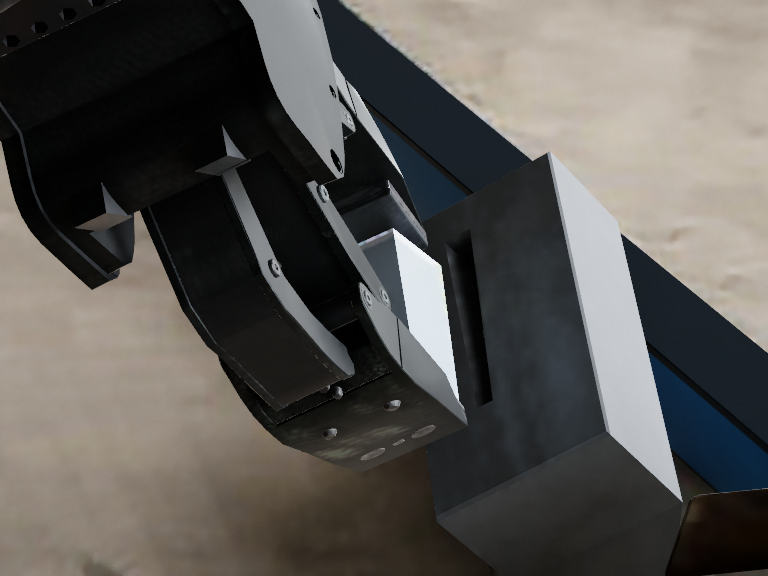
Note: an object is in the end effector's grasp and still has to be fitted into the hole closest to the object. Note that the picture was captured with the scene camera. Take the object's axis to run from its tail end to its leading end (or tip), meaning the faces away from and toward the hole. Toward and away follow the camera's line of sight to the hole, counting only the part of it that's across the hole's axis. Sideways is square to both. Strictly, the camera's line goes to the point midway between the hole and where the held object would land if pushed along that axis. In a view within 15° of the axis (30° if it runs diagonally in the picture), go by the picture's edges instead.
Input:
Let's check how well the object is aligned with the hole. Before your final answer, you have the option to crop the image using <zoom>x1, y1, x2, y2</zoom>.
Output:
<zoom>250, 110, 700, 560</zoom>
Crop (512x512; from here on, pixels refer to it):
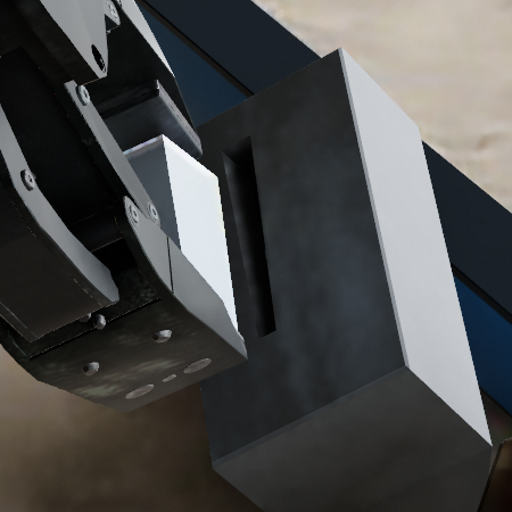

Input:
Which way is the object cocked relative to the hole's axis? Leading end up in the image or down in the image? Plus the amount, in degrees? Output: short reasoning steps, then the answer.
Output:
Leading end at (227, 264)
10 mm back along its center line: (199, 238)
If it were straight, that would be at (200, 239)
The difference has a component of 0.4 px up in the image
At about 5.06 px/mm, that's 0.4 / 5.06 = 0.1 mm
Its tail end leans asin(0.1 / 10) = 1° that way, so its leading end points down in the image
=> down, 1°

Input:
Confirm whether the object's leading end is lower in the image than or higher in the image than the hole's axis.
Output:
lower

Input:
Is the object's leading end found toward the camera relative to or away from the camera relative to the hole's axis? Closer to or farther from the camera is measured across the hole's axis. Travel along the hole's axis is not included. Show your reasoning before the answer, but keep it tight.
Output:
Leading end at (227, 264), hole at (254, 234)
Gap along the axis ≈ 14.5 mm
Pushed straight in, it lands at (267, 300)
Its miss has a component of 54.2 px toward the camera
Scale that way ≈ 3.32 px/mm
Offset = 54.2 / 3.32 = 16.3 mm
=> toward
